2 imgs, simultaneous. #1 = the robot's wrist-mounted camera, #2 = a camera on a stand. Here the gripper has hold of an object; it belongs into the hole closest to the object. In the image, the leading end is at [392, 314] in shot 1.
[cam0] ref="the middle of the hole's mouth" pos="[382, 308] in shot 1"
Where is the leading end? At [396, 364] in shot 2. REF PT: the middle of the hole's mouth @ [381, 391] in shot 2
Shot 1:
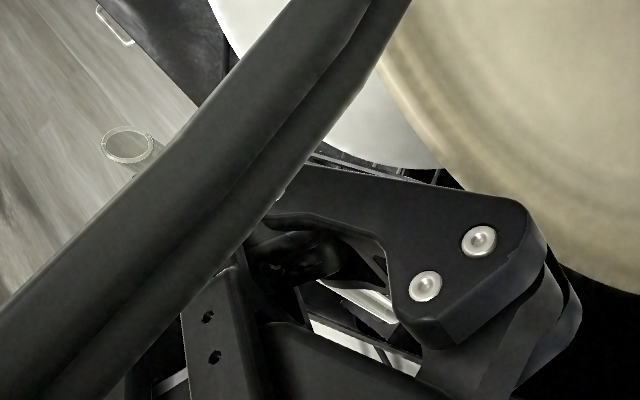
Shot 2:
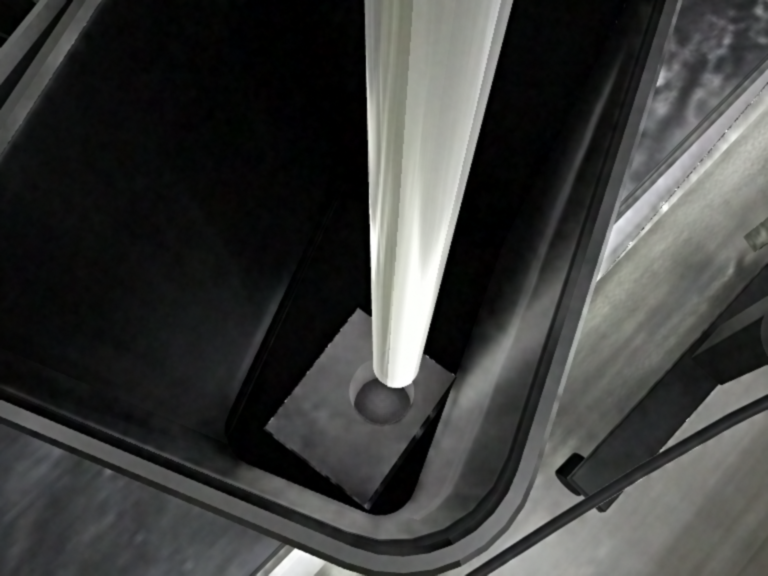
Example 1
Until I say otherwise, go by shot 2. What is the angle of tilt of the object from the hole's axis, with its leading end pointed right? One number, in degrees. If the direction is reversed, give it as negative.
-1

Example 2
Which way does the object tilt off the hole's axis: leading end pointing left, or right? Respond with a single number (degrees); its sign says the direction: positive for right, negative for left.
-1

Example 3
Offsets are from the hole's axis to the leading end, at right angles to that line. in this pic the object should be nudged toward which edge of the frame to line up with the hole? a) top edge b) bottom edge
b

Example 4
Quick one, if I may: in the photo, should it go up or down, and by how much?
Down, 5.7 mm

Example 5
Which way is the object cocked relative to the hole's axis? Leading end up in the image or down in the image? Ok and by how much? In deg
0 deg

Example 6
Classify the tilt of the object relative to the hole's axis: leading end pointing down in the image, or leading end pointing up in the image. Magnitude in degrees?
0 deg
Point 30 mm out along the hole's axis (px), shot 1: [361, 294]
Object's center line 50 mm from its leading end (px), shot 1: [356, 291]
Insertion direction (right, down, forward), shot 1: [0.41, 0.36, 0.84]
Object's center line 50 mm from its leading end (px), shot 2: [404, 287]
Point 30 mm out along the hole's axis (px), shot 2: [380, 358]
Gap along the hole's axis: 0.1 mm
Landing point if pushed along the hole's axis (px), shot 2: [396, 364]
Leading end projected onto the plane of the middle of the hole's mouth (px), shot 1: [393, 314]

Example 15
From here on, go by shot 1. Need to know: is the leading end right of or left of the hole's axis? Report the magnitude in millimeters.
Right, 5.5 mm

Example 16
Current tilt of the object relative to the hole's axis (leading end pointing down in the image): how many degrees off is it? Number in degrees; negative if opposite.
-1
